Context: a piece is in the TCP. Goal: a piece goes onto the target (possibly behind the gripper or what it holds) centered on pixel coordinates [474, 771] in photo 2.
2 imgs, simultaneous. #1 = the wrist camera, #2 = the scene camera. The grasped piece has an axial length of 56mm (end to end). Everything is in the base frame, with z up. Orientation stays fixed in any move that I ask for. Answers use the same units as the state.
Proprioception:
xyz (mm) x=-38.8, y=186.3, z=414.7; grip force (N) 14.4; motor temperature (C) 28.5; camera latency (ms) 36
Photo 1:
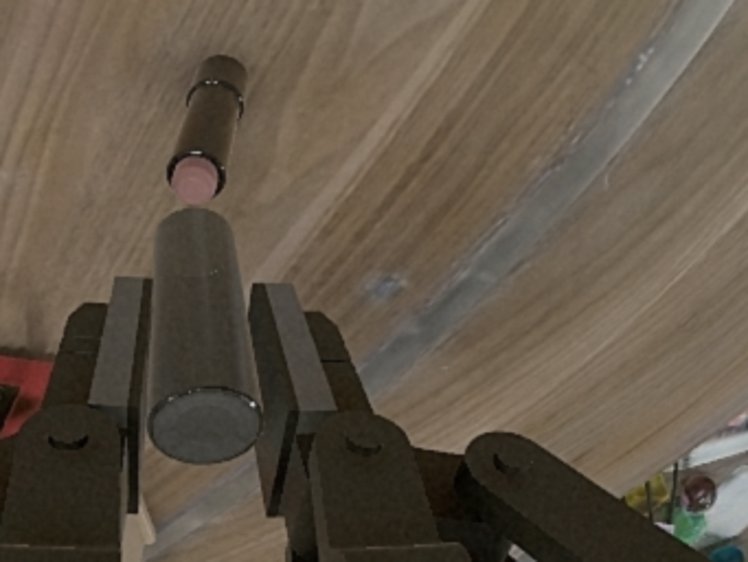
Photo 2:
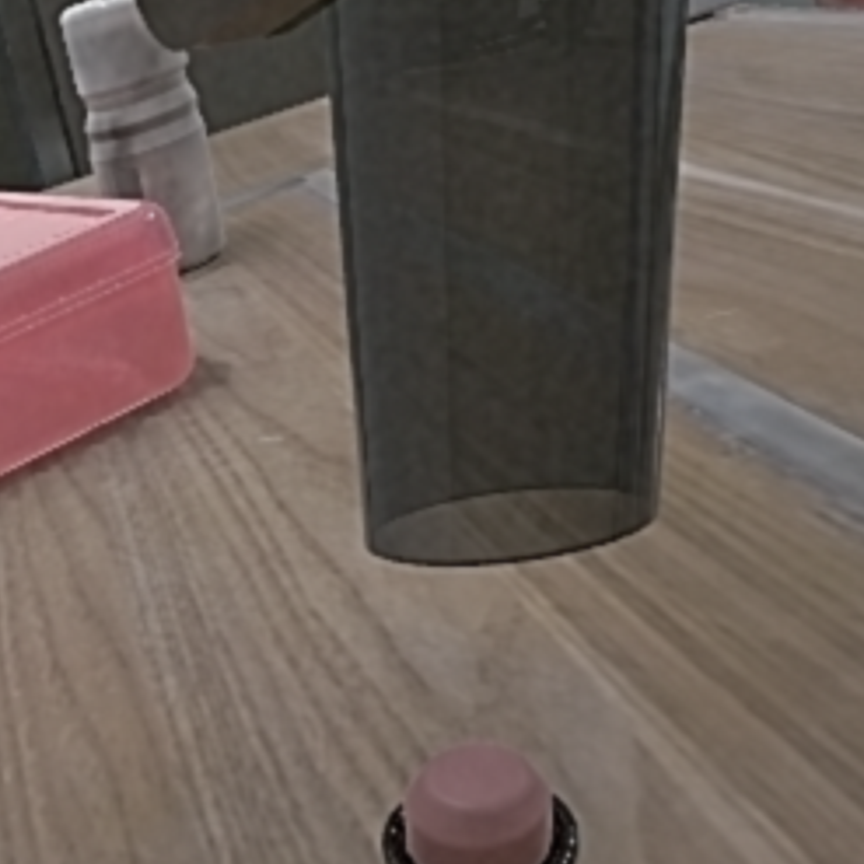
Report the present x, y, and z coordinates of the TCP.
x=-38.8, y=186.3, z=414.7
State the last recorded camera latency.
36 ms
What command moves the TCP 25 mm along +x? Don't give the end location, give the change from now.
x=25.0, y=0.0, z=0.0
